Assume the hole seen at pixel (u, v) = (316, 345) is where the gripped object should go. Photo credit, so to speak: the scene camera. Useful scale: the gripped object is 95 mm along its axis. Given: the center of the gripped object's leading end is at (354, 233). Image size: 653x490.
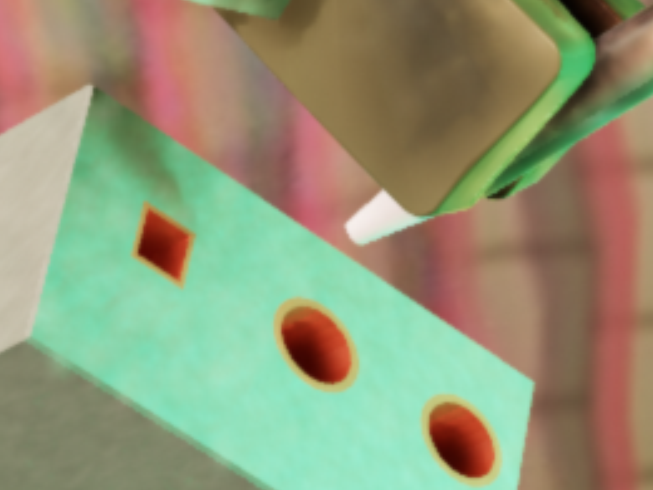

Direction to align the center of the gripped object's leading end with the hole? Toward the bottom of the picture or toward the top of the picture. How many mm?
7.7 mm down
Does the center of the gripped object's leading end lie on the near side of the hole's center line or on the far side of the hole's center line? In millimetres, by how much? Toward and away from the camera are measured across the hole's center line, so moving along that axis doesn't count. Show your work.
Leading end at (354, 233), hole at (316, 345)
Gap along the axis ≈ 12.8 mm
Pushed straight in, it lands at (260, 281)
Its miss has a component of 21.5 px to the near side
Scale that way ≈ 7.26 px/mm
Offset = 21.5 / 7.26 = 3.0 mm
=> 3.0 mm to the near side
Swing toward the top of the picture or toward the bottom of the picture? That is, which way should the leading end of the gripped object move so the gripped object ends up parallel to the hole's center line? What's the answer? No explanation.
Up
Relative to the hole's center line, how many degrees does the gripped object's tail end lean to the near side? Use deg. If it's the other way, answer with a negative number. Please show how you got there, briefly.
If it were straight, the gripped object would be seen about 49° from end-on
It's seen about 61° from end-on
Its tail end leans 61 - 49 = 12° to the far side, so its leading end points to the near side
=> -12
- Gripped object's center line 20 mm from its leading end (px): (522, 131)
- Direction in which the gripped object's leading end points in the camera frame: [-0.78, 0.47, 0.41]
